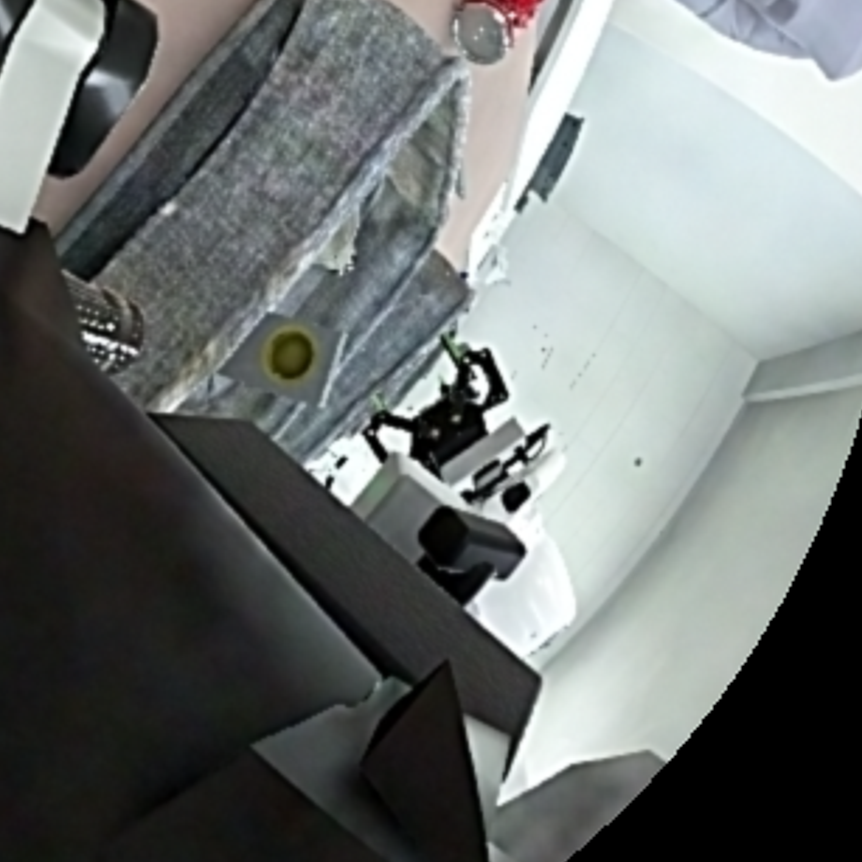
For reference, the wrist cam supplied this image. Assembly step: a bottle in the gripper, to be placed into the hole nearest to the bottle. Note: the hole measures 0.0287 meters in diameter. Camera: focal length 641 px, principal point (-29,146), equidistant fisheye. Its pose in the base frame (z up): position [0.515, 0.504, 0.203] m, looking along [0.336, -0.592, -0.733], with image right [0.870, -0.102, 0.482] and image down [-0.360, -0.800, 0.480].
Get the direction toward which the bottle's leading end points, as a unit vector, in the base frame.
[0.71, -0.61, 0.36]

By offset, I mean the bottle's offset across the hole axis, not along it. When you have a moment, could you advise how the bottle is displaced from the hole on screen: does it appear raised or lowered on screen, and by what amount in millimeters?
Lowered, 7.2 mm

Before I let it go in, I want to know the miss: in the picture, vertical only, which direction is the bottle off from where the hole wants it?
Down

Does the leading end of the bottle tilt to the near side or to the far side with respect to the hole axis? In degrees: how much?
Can't tell exactly from this view: probably between 39° to the near side and 11° to the far side. I'd look again from closer, or from another side.

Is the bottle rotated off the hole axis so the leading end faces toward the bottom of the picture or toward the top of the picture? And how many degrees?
Hard to tell from this view: probably between 4° up and 43° down. I'd look again from closer, or from another side.
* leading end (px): (120,339)
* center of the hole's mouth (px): (289,355)
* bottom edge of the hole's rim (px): (284,379)
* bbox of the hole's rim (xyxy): [266, 330, 313, 379]
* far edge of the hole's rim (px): (267,351)
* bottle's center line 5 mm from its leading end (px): (108,335)
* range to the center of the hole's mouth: 39.1 cm
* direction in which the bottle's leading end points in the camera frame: [0.85, 0.40, 0.33]

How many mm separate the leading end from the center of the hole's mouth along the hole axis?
Can't tell exactly from this far: about 170 to 210 mm. A closer look would settle it.
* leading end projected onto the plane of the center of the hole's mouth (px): (287,367)
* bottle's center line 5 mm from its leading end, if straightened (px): (112,337)
